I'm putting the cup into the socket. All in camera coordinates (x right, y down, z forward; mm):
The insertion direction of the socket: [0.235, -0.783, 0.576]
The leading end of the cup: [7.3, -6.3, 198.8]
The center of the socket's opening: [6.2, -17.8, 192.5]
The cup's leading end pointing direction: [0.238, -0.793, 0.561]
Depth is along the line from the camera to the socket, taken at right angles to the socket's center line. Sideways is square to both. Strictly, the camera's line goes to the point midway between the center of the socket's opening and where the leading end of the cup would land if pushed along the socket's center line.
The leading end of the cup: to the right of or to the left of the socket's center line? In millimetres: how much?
Right, 4 mm
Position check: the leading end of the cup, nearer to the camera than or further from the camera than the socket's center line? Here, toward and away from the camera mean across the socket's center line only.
Further
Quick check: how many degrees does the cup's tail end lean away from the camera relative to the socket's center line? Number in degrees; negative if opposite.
1
